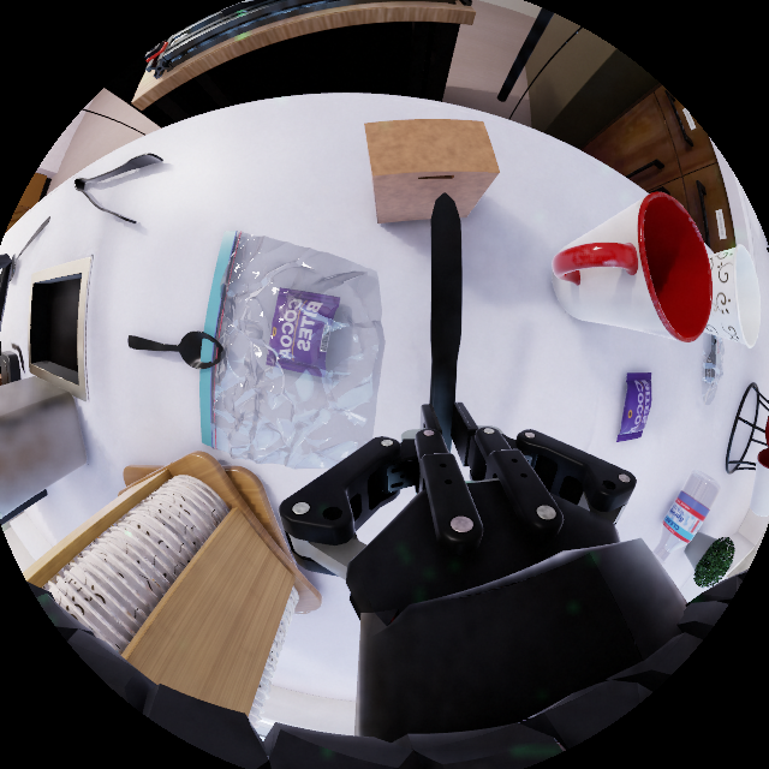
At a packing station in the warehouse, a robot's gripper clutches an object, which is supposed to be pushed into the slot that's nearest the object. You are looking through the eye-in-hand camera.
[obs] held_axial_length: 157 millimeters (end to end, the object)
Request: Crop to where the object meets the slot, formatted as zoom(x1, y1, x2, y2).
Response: zoom(330, 100, 520, 290)
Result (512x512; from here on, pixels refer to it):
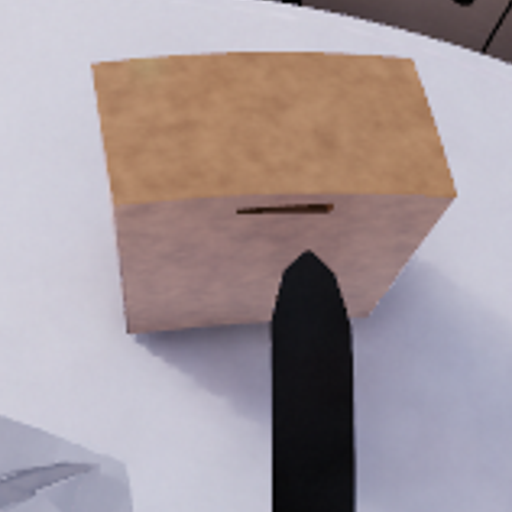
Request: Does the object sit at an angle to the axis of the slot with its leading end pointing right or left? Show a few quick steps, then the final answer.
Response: Leading end at (308, 250)
50 mm back along its center line: (311, 498)
If it were straight, that would be at (351, 494)
The difference has a component of 39.8 px left
At about 5.29 px/mm, that's 39.8 / 5.29 = 7.5 mm
Its rear end leans asin(7.5 / 50) = 9° that way, so its leading end points right
So: Right
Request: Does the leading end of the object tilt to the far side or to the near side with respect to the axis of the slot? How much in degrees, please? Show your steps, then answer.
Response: If it were straight, the object would be seen about 64° from end-on
It's seen about 72° from end-on
Its rear end leans 72 - 64 = 8° to the far side, so its leading end points to the near side
So: 8° to the near side
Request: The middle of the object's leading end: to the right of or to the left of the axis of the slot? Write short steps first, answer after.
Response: Leading end at (308, 250), slot at (284, 210)
Gap along the axis ≈ 11.2 mm
Pushed straight in, it lands at (298, 203)
Its miss has a component of 14.7 px right
Scale that way ≈ 5.05 px/mm
Offset = 14.7 / 5.05 = 2.9 mm
So: Right
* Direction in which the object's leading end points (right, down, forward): [-0.02, -0.93, -0.36]
